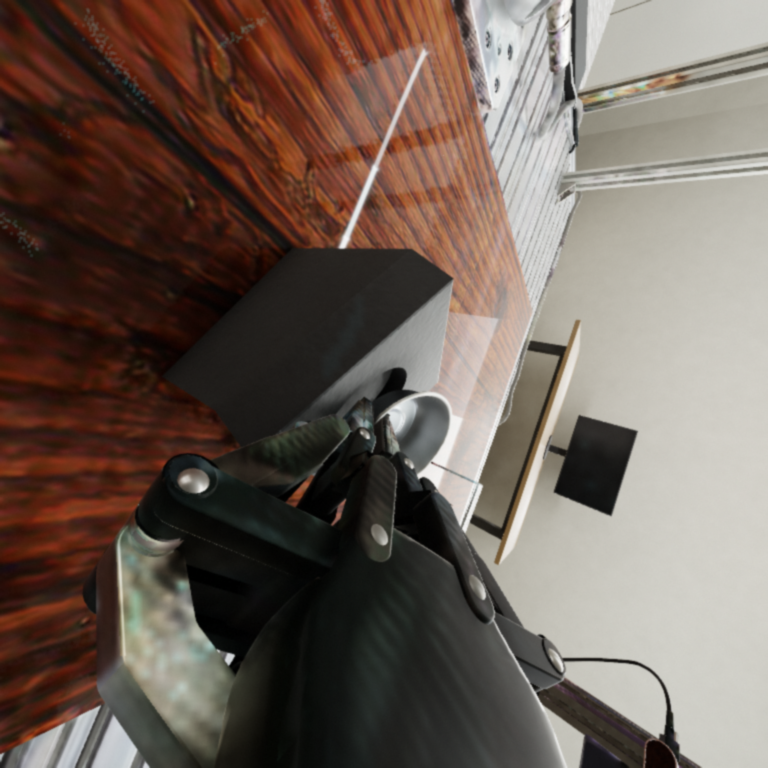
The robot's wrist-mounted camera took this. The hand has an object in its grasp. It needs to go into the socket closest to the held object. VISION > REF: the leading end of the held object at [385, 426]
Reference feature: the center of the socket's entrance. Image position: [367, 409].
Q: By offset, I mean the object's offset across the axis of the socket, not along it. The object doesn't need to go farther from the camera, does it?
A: No, it doesn't.
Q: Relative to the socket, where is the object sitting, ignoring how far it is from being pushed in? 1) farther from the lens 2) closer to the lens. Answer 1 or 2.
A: 1
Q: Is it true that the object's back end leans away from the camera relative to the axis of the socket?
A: No
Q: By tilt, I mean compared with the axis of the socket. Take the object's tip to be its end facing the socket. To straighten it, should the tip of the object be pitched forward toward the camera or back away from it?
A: The tip should be pitched forward toward the camera.
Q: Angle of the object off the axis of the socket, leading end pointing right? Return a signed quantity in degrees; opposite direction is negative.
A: 0
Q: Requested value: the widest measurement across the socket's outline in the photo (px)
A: 112
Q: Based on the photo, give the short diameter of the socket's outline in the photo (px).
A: 36
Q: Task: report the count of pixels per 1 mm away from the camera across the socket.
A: 0.5
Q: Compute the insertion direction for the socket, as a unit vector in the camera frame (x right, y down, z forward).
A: [-0.68, -0.65, 0.34]
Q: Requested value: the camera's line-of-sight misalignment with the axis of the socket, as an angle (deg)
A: 72
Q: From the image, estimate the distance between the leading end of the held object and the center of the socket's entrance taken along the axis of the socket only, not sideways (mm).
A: 12
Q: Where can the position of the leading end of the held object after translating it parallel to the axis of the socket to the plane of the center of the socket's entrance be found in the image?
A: [372, 413]
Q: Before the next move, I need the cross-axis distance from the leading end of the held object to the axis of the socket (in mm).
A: 12
